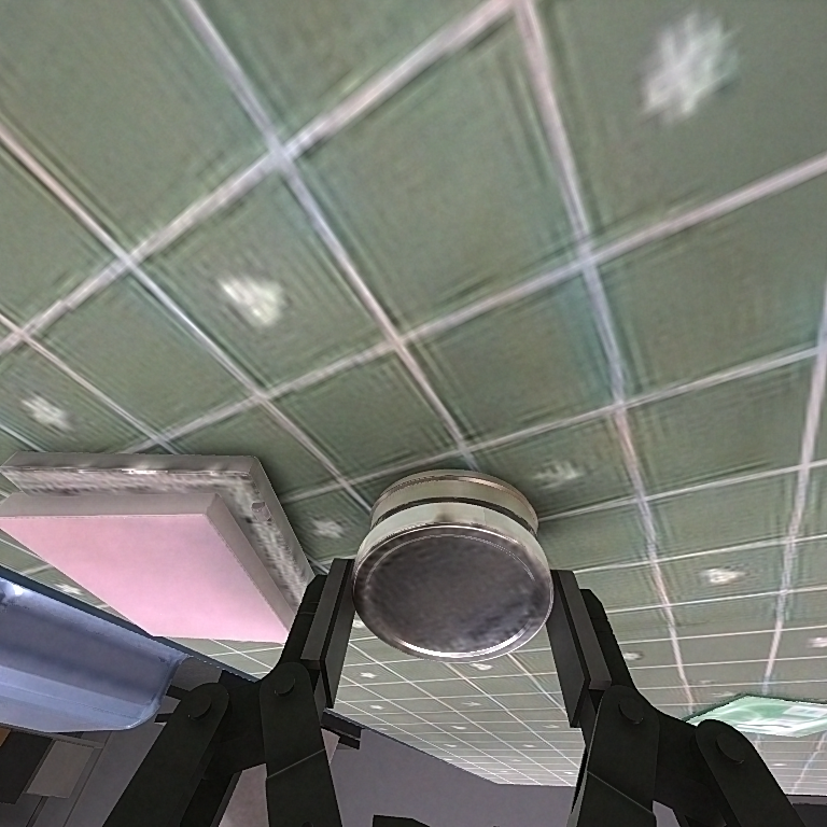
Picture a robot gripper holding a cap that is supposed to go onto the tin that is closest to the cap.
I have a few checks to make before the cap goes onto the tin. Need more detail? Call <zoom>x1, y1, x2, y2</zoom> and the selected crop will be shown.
<zoom>300, 430, 630, 760</zoom>
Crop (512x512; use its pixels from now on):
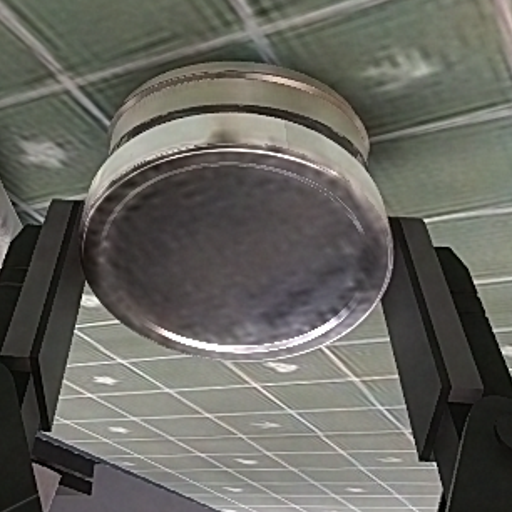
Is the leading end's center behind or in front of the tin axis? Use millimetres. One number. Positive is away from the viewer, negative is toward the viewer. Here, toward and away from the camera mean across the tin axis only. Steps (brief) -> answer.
Leading end at [232, 231], tin at [235, 181]
Gap along the axis ≈ 15.3 mm
Pushed straight on, it lands at [232, 169]
Its miss has a component of 11.5 px toward the viewer
Scale that way ≈ 2.13 px/mm
Offset = 11.5 / 2.13 = 5.4 mm
=> -5.4
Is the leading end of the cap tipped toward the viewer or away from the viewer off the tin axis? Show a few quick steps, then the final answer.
Leading end at [232, 231]
10 mm back along its center line: [232, 269]
If it were straight, that would be at [231, 277]
The difference has a component of 5.6 px toward the viewer
At about 1.98 px/mm, that's 5.6 / 1.98 = 2.8 mm
Its back end leans asin(2.8 / 10) = 16° that way, so its leading end points away from the viewer
=> Away
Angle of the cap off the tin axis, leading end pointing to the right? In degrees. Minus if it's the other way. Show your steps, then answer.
Leading end at [232, 231]
10 mm back along its center line: [232, 269]
If it were straight, that would be at [231, 277]
The difference has a component of 0.7 px to the right
At about 4.78 px/mm, that's 0.7 / 4.78 = 0.1 mm
Its back end leans asin(0.1 / 10) = 1° that way, so its leading end points to the left
=> -1
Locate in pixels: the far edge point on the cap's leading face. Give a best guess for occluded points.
[232, 328]
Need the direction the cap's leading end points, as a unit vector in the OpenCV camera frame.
[0.07, -0.44, 0.90]
